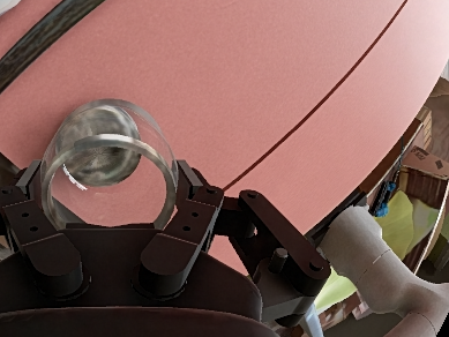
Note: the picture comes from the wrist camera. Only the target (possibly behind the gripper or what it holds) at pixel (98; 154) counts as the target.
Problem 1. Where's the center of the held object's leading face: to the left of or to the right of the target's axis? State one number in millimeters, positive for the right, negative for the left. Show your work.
Leading end at (109, 151), target at (98, 154)
Gap along the axis ≈ 19.8 mm
Pushed straight on, it lands at (109, 140)
Its miss has a component of 11.0 px to the right
Scale that way ≈ 1.3 px/mm
Offset = 11.0 / 1.3 = 8.5 mm
Final answer: 8.5
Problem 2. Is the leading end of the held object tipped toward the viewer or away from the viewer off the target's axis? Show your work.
If it were straight, the held object would be seen about 26° from end-on
It's seen about 23° from end-on
Its rear end leans 26 - 23 = 3° toward the viewer, so its leading end points away from the viewer
Final answer: Away
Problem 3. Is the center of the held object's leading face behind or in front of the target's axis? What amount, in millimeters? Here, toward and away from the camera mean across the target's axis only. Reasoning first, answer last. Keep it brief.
Leading end at (109, 151), target at (98, 154)
Gap along the axis ≈ 19.8 mm
Pushed straight on, it lands at (109, 140)
Its miss has a component of 14.0 px toward the viewer
Scale that way ≈ 1.17 px/mm
Offset = 14.0 / 1.17 = 12.0 mm
Final answer: In front, 12.0 mm
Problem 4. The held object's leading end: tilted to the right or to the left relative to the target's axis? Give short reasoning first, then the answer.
Leading end at (109, 151)
50 mm back along its center line: (108, 189)
If it were straight, that would be at (111, 194)
The difference has a component of 2.7 px to the left
At about 1.92 px/mm, that's 2.7 / 1.92 = 1.4 mm
Its rear end leans asin(1.4 / 50) = 2° that way, so its leading end points to the right
Final answer: Right
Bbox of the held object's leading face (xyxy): [59, 101, 160, 195]
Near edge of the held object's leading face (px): (110, 100)
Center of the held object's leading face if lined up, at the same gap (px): (97, 166)
